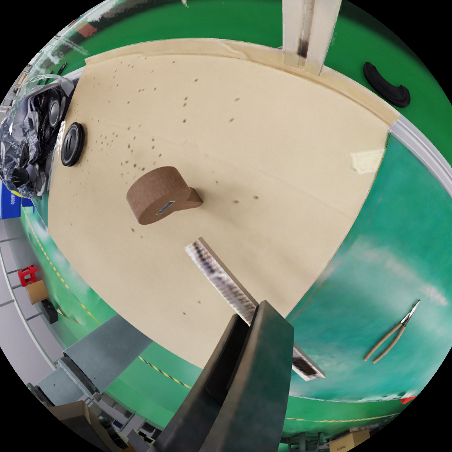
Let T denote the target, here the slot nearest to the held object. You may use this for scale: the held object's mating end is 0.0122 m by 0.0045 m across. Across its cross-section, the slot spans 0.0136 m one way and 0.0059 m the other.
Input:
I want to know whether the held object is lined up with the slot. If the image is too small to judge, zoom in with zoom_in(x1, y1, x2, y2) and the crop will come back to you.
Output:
zoom_in(90, 120, 280, 310)
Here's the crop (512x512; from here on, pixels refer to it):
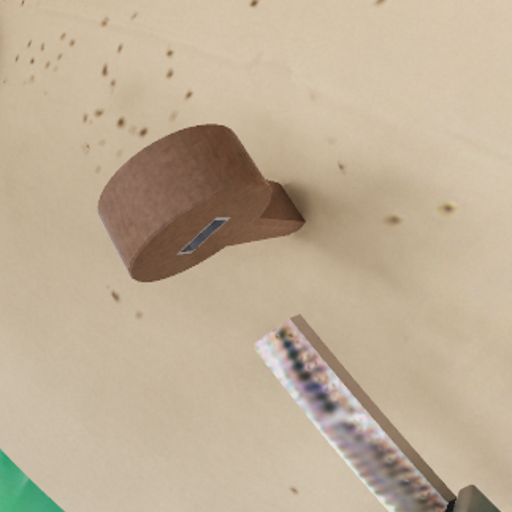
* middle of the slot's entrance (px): [203, 236]
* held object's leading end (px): [273, 326]
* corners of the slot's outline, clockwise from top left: [179, 252], [214, 220], [227, 219], [192, 250]
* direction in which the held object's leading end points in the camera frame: [-0.63, -0.77, 0.09]
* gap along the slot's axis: 30.4 mm
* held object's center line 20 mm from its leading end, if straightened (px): [325, 403]
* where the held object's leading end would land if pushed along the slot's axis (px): [201, 212]
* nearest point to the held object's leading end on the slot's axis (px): [266, 336]
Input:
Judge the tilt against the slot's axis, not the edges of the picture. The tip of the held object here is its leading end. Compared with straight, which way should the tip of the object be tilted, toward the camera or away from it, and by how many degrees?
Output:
Toward the camera, 4.3°
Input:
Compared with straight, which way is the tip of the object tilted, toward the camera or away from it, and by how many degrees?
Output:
Away from the camera, 4.3°
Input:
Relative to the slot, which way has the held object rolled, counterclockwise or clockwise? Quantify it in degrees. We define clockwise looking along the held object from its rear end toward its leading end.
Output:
5.7° counterclockwise
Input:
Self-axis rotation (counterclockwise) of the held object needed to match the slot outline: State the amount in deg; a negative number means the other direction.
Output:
-5.7
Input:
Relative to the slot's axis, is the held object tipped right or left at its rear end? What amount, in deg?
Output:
4.1° right
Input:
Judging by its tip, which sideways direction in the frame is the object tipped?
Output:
Left
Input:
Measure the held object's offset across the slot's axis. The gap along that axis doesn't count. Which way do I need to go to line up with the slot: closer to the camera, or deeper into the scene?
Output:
Deeper into the scene.
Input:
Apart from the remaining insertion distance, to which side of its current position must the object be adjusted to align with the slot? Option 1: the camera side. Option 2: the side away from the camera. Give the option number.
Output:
2
